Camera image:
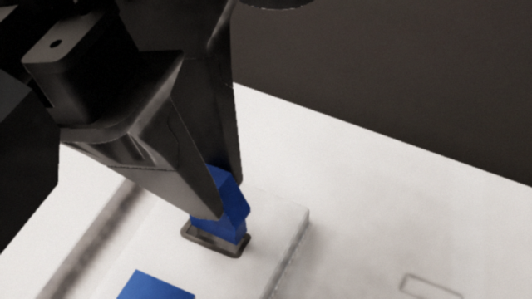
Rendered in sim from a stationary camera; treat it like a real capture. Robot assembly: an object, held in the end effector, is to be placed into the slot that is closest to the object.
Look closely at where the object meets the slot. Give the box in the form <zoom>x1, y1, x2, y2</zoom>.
<zoom>170, 169, 300, 299</zoom>
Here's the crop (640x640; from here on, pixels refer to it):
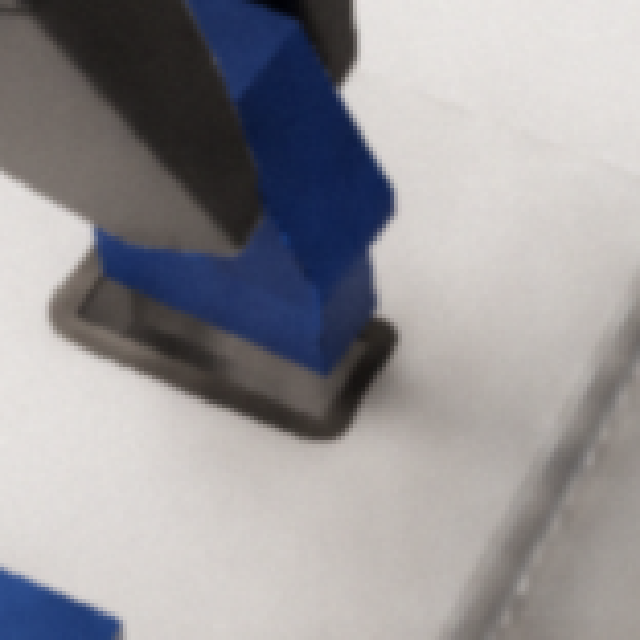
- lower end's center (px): (239, 290)
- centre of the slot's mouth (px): (222, 327)
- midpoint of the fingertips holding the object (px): (239, 150)
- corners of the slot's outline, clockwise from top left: (124, 237), (372, 338), (322, 421), (72, 317)
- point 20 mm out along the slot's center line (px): (209, 158)
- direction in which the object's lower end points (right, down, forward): [0.06, 0.67, 0.74]
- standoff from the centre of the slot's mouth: 2.4 mm
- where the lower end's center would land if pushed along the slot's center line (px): (241, 309)
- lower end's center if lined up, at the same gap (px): (220, 308)
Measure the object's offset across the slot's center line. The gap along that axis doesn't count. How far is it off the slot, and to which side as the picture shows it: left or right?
1.4 mm to the right
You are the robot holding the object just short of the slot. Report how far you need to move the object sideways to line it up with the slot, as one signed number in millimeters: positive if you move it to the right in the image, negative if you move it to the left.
-1.4 mm
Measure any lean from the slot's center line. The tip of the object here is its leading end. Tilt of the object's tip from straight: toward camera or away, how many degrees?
Toward, 3°
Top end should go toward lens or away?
toward
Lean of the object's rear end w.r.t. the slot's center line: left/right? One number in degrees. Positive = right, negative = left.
-4
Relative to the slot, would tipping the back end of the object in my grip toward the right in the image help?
Yes
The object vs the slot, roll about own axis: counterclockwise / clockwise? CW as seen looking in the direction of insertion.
clockwise
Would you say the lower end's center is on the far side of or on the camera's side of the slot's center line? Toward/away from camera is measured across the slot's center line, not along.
far side
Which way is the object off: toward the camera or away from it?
Away from the camera, 1.4 mm.
